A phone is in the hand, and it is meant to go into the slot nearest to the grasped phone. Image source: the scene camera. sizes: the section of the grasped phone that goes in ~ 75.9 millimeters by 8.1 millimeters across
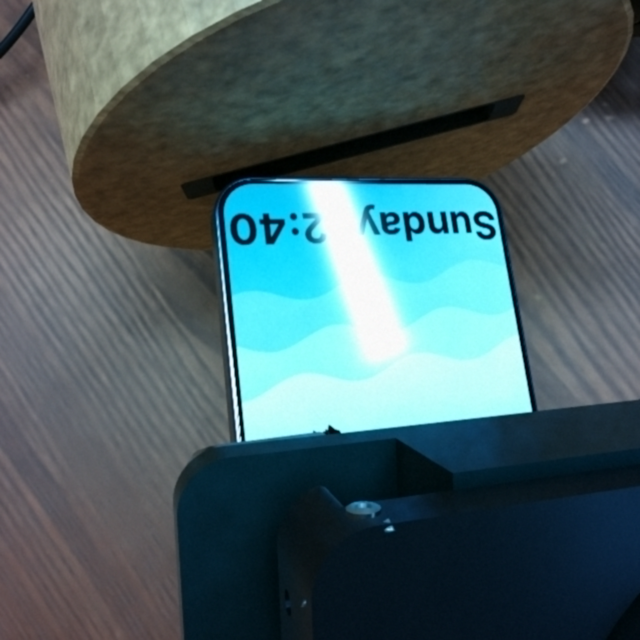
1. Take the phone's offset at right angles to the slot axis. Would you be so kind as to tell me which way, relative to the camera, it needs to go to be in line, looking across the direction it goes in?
Away from the camera
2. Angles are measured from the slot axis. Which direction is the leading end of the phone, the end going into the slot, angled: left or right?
right
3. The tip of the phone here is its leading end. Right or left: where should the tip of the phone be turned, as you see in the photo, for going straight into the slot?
left
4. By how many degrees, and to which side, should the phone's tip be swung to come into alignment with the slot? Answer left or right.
8 degrees, left
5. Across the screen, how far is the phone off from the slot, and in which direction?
1.6 mm to the left
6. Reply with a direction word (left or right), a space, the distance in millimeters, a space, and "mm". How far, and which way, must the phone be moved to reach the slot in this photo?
right 1.6 mm
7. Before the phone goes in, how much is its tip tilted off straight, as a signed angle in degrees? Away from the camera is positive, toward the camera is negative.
+2°
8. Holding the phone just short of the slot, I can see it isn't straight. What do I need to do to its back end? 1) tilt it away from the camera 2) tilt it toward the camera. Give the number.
1
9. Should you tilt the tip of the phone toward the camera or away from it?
toward
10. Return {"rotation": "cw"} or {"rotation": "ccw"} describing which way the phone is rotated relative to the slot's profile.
{"rotation": "cw"}
